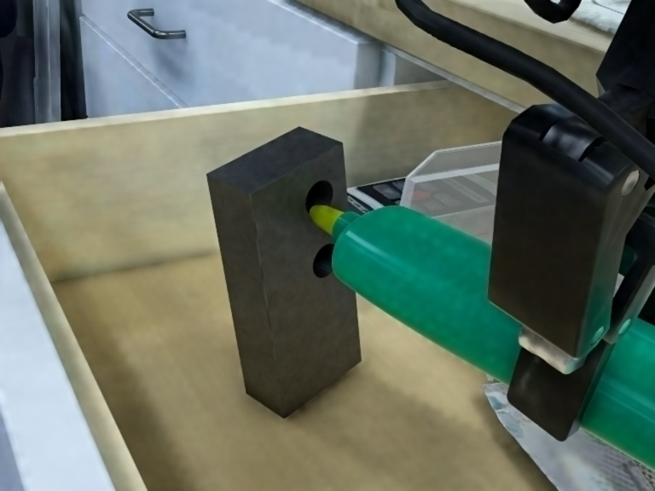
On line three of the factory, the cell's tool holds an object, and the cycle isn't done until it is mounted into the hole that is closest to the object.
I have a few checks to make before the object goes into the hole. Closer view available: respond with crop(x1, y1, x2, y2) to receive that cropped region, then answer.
crop(270, 110, 430, 270)
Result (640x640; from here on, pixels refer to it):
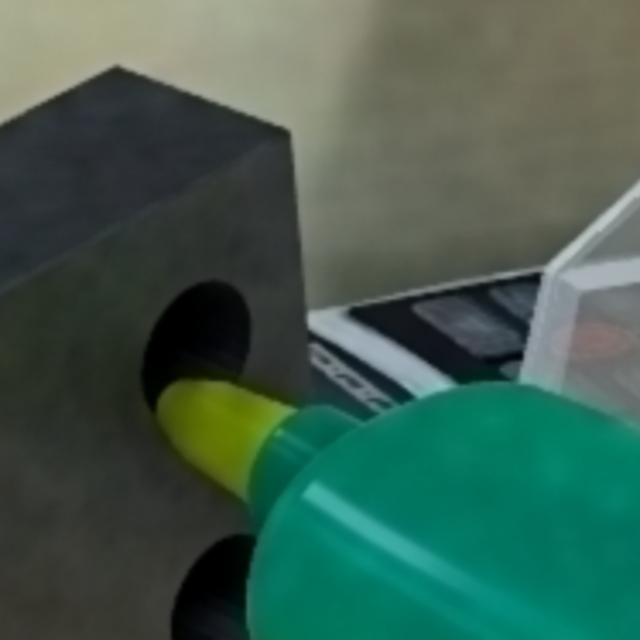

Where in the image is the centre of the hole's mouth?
[197, 353]

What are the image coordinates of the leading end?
[173, 403]

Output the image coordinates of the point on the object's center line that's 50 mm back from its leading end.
[556, 609]

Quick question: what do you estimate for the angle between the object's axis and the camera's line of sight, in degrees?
50°

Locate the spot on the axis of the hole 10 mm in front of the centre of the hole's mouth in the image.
[270, 385]

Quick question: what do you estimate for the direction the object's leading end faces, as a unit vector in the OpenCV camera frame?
[-0.69, -0.39, 0.62]

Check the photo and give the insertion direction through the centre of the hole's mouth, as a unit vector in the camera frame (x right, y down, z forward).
[-0.71, -0.34, 0.62]

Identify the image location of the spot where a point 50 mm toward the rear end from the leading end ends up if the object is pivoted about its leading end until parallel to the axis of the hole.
[568, 581]

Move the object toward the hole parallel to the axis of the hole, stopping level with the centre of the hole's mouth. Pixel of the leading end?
[159, 397]

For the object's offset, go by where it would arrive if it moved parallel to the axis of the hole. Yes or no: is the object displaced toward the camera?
Yes

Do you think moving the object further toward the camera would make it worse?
Yes

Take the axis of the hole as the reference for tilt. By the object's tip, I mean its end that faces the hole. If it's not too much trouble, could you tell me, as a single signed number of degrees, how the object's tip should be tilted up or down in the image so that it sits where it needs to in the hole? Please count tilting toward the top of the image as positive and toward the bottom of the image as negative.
-3°

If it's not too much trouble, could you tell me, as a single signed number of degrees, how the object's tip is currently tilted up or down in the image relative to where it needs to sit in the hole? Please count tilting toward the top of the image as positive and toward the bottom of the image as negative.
+3°
